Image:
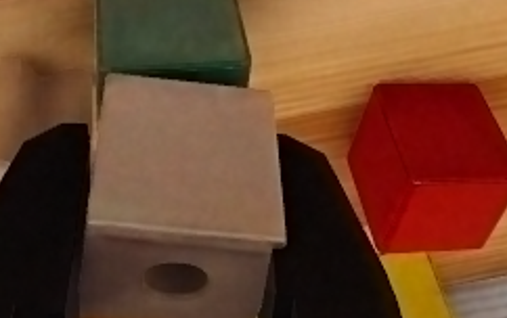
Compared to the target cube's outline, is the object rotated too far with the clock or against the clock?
with
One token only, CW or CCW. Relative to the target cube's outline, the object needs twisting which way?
CCW
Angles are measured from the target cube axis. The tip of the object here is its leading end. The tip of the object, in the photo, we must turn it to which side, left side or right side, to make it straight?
left
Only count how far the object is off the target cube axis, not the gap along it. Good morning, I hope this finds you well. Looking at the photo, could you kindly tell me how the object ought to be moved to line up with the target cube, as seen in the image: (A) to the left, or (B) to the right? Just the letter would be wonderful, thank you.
A
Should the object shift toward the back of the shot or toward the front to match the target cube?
Toward the back
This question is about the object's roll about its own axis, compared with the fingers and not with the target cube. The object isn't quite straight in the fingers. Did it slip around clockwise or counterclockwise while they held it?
It slipped around clockwise, 6 degrees.
